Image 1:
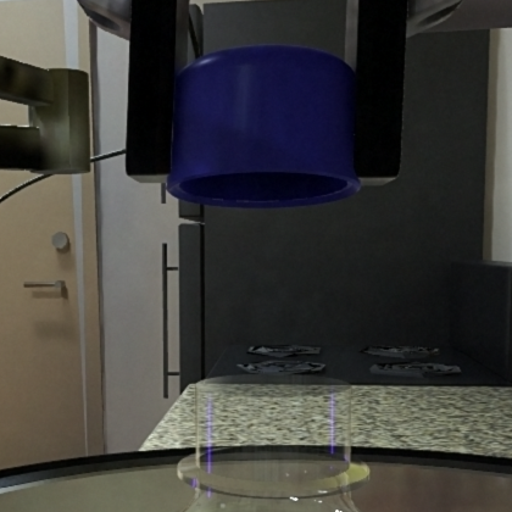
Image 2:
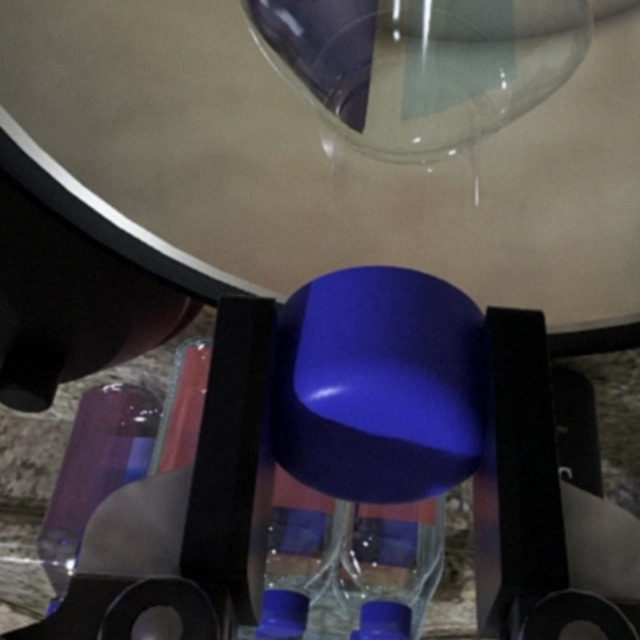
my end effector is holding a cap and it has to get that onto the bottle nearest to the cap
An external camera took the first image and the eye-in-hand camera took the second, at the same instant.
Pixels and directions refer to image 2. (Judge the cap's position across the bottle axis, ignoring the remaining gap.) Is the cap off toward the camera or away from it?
toward

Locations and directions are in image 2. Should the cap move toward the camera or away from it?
away

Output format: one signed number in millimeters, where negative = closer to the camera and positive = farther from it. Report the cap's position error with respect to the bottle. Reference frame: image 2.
-1.9

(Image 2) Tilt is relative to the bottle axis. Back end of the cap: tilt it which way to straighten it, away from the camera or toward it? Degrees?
Away from the camera, 8°

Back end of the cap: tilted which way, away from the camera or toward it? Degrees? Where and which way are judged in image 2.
Toward the camera, 8°

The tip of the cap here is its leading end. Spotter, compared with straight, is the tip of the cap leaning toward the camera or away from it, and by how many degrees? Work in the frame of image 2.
Away from the camera, 8°

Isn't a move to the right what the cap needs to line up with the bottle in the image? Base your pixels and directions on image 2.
Yes

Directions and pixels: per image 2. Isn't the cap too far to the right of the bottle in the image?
No

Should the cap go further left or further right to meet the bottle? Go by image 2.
right
